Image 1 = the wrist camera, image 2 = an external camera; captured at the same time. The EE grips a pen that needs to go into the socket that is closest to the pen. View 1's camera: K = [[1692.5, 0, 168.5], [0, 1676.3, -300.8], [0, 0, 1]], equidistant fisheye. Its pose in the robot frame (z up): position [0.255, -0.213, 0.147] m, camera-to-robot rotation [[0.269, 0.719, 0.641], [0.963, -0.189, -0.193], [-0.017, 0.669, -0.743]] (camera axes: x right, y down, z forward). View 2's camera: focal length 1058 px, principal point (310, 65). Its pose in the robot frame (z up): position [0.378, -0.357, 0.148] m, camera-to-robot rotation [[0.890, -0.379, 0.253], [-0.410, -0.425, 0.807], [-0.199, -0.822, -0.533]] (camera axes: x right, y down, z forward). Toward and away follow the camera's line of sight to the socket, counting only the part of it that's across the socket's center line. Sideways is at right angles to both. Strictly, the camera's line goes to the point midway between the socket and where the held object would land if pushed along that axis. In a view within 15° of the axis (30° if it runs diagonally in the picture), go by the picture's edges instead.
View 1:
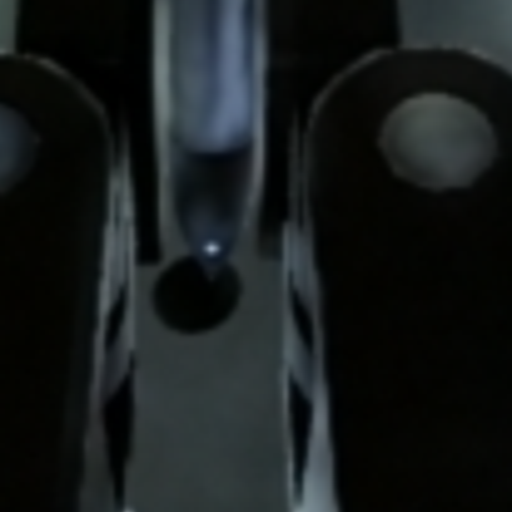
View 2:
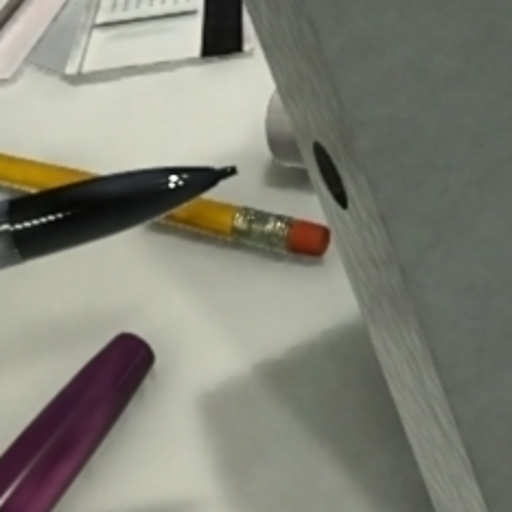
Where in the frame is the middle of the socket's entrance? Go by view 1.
(196, 293)

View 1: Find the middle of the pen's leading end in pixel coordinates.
(212, 272)

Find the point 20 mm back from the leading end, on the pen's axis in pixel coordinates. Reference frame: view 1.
(212, 165)

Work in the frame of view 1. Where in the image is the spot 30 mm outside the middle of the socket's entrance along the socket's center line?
(111, 146)

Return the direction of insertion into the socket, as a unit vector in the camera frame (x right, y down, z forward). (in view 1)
[0.27, 0.72, 0.64]

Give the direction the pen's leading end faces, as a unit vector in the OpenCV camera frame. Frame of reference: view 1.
[0.02, 0.75, 0.67]

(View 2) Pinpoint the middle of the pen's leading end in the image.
(237, 169)

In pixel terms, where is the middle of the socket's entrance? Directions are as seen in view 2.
(330, 175)

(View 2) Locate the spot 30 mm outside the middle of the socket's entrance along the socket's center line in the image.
(111, 275)

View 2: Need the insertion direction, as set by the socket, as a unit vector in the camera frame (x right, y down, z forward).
[0.89, -0.38, 0.25]

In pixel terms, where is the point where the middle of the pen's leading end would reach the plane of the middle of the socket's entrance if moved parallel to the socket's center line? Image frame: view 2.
(310, 137)

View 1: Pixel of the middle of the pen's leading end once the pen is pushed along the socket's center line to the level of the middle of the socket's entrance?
(237, 317)

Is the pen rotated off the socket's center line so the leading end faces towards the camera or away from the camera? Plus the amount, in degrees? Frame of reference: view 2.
12° towards

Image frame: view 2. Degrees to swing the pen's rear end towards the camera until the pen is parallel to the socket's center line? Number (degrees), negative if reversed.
12

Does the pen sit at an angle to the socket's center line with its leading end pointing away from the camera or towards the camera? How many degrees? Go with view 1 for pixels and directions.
6° away

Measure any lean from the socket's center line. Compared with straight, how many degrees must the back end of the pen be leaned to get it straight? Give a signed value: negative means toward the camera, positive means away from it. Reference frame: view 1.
+6°
